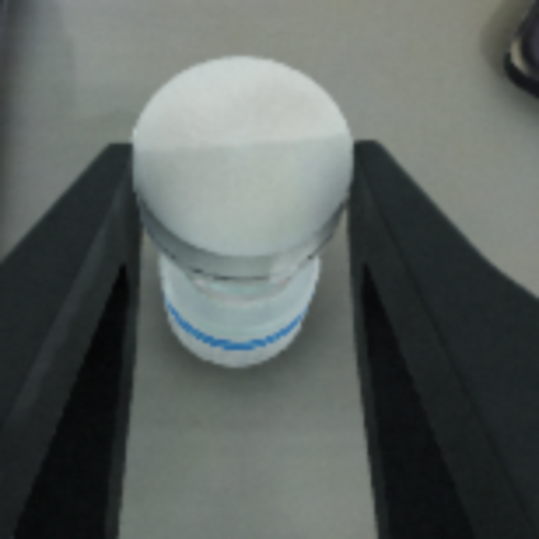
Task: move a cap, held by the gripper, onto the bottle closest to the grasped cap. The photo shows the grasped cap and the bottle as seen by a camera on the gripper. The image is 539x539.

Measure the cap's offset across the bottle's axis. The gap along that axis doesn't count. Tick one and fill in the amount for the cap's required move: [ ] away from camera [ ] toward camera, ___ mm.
Away from camera, 5.7 mm

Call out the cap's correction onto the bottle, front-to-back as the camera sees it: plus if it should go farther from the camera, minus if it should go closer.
+5.7 mm
